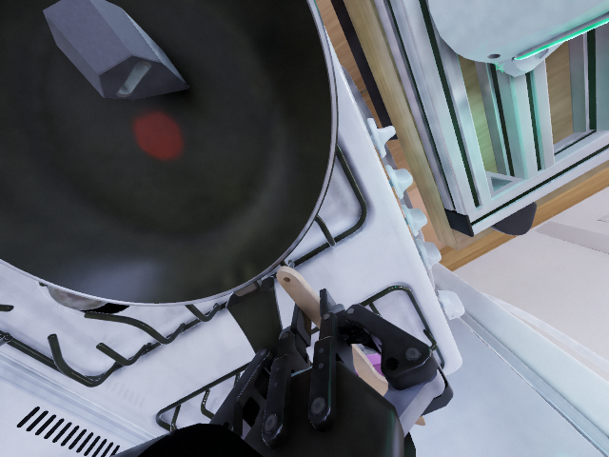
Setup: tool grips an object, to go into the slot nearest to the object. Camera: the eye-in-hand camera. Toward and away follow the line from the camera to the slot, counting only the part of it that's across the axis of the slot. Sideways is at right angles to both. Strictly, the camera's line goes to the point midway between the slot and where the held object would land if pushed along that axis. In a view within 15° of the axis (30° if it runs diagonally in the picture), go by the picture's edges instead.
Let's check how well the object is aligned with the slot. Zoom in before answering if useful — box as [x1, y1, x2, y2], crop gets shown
[10, 10, 370, 370]
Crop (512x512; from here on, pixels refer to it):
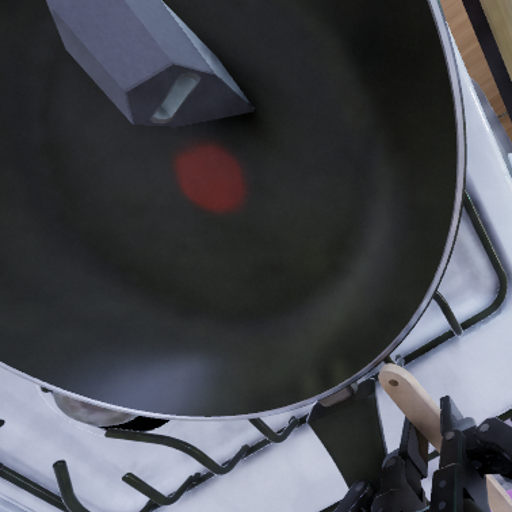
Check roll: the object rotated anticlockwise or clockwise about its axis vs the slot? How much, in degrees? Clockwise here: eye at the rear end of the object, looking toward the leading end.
Anticlockwise, 6°
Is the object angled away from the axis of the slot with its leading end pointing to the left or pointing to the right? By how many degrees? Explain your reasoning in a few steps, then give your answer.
Leading end at x=385, y=367
50 mm back along its center line: x=430, y=420
If it were straight, that would be at x=431, y=423
The difference has a component of 0.7 px to the right
At about 1.64 px/mm, that's 0.7 / 1.64 = 0.4 mm
Its rear end leans asin(0.4 / 50) = 0° that way
Answer: 0°
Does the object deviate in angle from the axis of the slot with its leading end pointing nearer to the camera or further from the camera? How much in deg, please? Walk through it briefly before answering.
If it were straight, the object would be seen about 116° from end-on
It's seen about 119° from end-on
Its rear end leans 119 - 116 = 3° further from the camera, so its leading end points nearer to the camera
Answer: Nearer, 3°
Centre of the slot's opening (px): x=175, y=99
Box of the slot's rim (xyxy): [155, 77, 195, 119]
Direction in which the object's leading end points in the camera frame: [-0.52, -0.75, -0.40]
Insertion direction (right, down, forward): [-0.53, -0.77, -0.35]
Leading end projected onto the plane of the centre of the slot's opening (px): x=167, y=103
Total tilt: 3°
